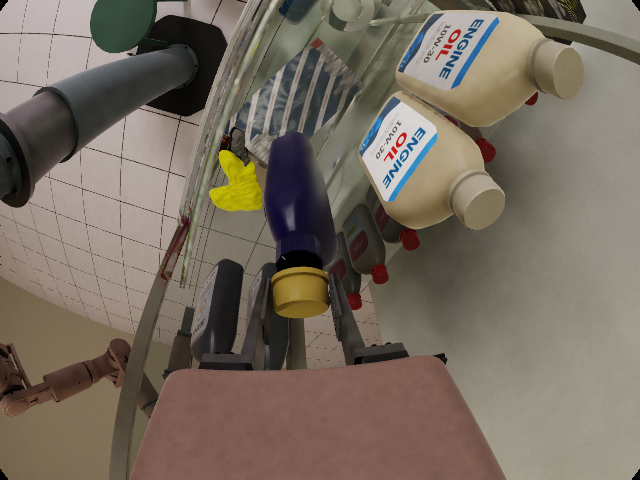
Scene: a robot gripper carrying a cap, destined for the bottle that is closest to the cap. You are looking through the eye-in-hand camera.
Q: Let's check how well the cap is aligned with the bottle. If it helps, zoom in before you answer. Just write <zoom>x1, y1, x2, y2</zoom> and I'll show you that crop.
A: <zoom>240, 230, 340, 330</zoom>
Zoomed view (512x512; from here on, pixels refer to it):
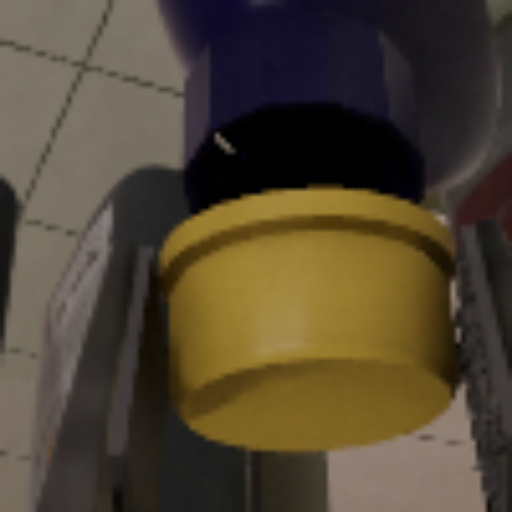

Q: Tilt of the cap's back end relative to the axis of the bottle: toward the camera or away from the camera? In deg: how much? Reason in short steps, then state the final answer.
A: If it were straight, the cap would be seen about 51° from end-on
It's seen about 64° from end-on
Its back end leans 64 - 51 = 13° away from the camera, so its leading end points toward the camera
Answer: 13 deg away
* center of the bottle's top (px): (304, 187)
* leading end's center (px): (306, 259)
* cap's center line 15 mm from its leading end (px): (312, 348)
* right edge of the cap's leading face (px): (453, 250)
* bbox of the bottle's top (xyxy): [182, 101, 423, 263]
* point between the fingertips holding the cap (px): (310, 301)
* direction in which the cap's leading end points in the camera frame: [-0.09, -0.82, 0.56]
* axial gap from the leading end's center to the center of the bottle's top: 15.0 mm
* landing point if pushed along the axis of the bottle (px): (303, 188)
